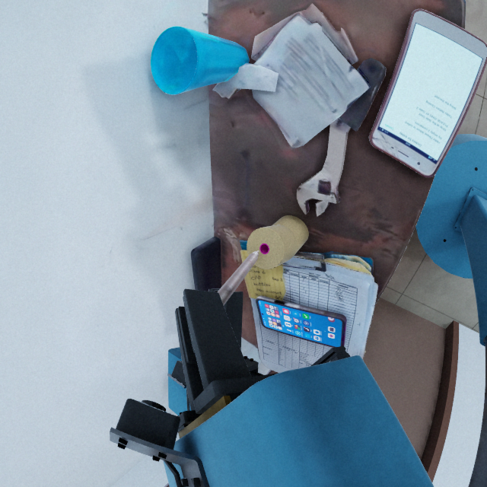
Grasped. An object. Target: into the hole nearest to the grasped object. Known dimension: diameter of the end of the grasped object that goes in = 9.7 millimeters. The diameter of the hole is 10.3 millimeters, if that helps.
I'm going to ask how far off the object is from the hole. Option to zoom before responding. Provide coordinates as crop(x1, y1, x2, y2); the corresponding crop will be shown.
crop(190, 210, 290, 310)
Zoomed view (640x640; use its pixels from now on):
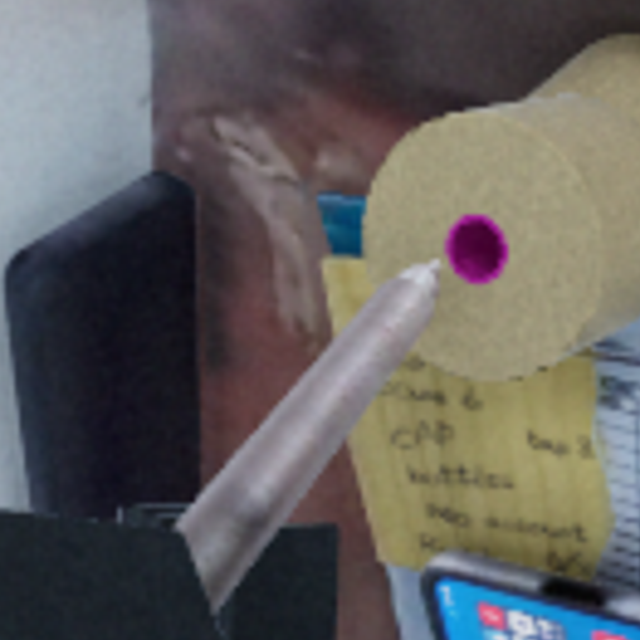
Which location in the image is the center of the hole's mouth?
[476, 249]
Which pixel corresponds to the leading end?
[438, 262]
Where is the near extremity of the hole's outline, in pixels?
[500, 241]
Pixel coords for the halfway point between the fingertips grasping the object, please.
[40, 596]
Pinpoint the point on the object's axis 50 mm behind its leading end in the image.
[345, 379]
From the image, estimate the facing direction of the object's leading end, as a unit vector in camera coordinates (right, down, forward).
[0.32, -0.30, 0.90]
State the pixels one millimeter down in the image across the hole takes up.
5.6
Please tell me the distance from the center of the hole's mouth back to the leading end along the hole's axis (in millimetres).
16.7 mm
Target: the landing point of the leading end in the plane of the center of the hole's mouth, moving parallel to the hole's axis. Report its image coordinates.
[484, 246]
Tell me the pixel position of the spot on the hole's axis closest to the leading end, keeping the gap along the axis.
[429, 265]
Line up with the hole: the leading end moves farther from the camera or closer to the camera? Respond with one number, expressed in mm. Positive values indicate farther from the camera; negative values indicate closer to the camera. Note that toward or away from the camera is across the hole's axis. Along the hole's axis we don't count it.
1.8
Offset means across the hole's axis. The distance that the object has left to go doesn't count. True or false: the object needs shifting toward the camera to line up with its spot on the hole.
False
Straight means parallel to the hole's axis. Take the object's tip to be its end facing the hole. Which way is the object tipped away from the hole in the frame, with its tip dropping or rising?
rising
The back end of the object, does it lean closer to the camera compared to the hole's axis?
yes
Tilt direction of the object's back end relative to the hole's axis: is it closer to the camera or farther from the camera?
closer
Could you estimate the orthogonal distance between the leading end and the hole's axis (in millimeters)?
1.8 mm
